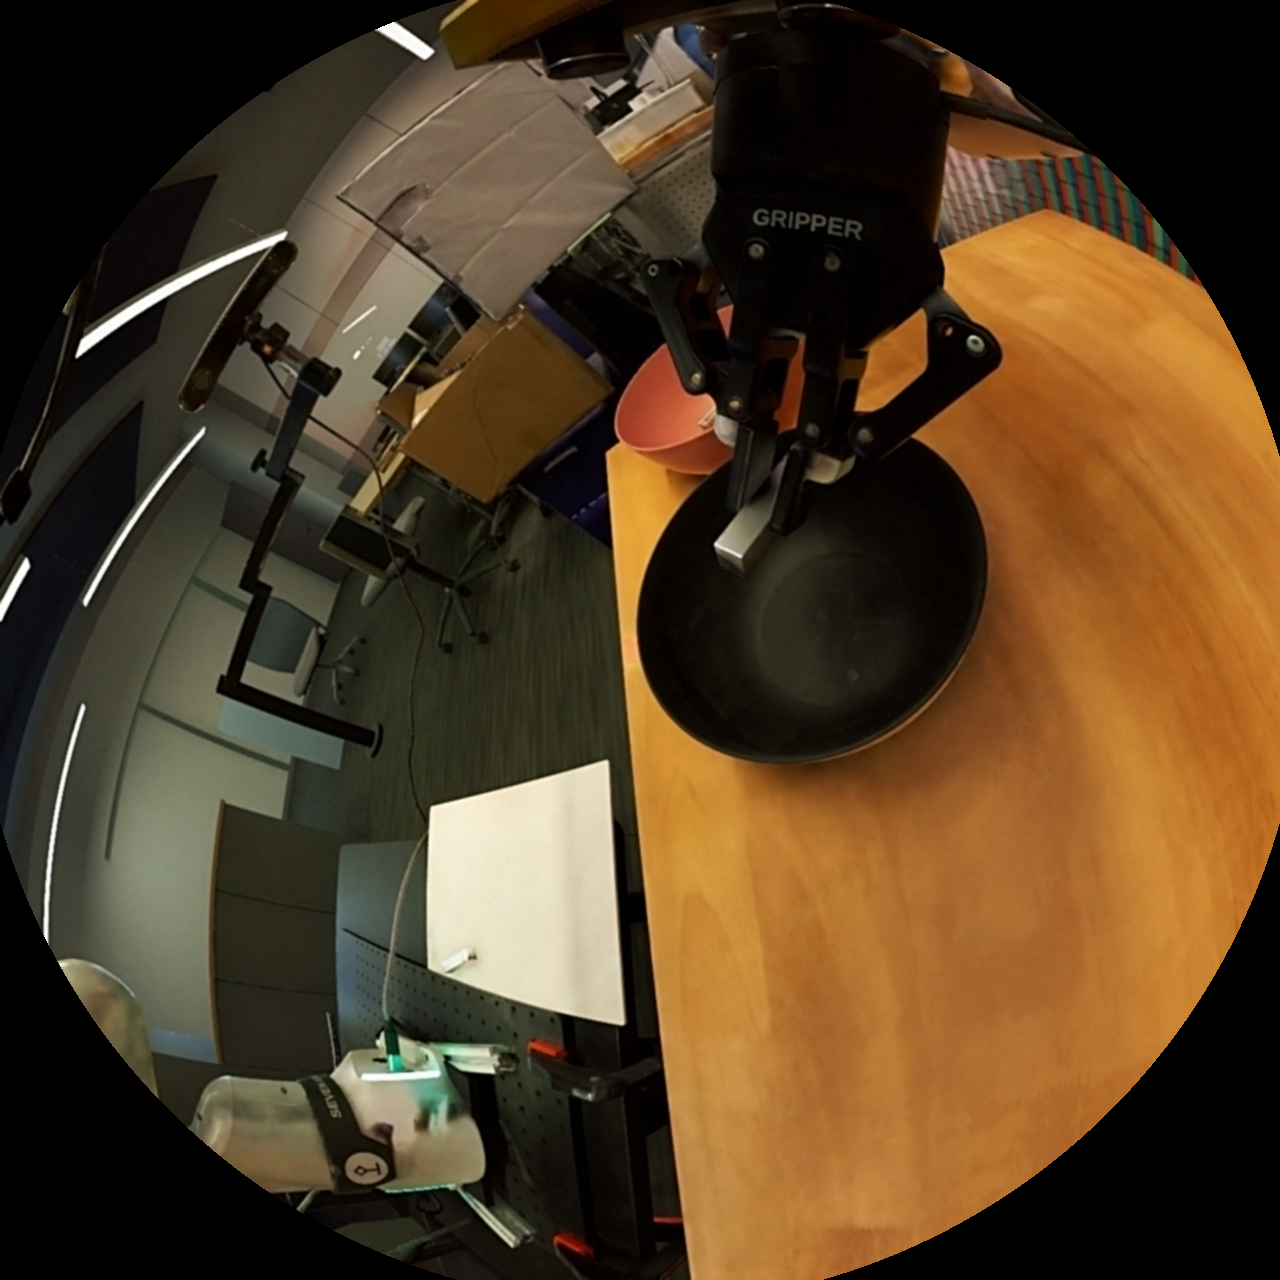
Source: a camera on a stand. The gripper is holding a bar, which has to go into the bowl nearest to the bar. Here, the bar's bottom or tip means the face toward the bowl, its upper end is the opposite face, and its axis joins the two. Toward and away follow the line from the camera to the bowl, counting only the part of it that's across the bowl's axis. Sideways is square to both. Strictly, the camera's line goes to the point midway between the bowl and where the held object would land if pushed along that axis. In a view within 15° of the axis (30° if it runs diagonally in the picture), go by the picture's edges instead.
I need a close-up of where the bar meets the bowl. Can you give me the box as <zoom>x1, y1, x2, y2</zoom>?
<zoom>500, 230, 1120, 850</zoom>
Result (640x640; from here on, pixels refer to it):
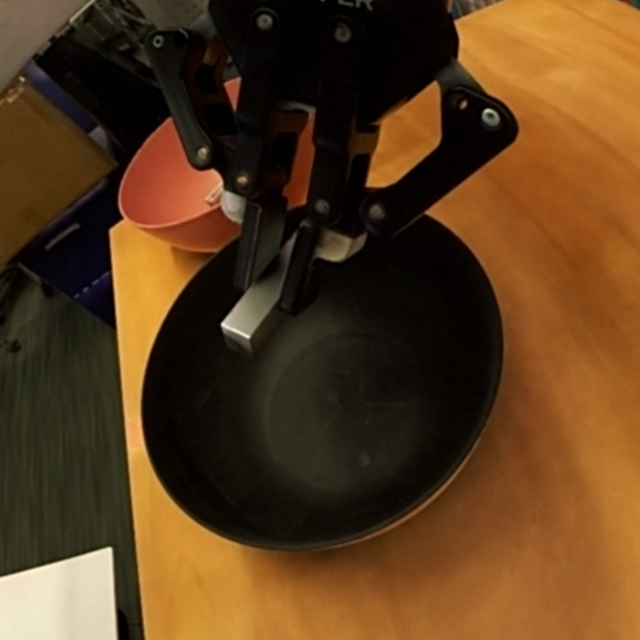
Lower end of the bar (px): (279, 303)
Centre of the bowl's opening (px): (296, 343)
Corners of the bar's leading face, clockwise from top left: (299, 253), (325, 263), (254, 361), (227, 347)
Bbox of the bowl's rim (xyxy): [143, 199, 497, 545]
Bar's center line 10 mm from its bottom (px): (277, 288)
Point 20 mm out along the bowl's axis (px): (276, 318)
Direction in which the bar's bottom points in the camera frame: [0.31, 0.40, 0.87]
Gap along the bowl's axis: 13.9 mm
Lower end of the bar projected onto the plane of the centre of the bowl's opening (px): (293, 320)
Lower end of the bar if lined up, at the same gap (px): (283, 326)

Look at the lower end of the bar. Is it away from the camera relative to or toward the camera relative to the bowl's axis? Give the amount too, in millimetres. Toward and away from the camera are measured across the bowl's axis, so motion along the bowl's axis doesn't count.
11.2 mm away

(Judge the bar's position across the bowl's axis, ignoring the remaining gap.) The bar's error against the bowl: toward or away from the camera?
Away

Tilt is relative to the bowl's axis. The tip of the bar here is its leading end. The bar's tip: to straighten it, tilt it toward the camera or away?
Toward, by 11.0°.

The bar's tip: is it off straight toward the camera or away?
Away, by 11.0°.

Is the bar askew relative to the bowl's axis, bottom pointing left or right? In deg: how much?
18.6° left

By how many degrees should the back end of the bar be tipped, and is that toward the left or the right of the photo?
18.6°, toward the left.
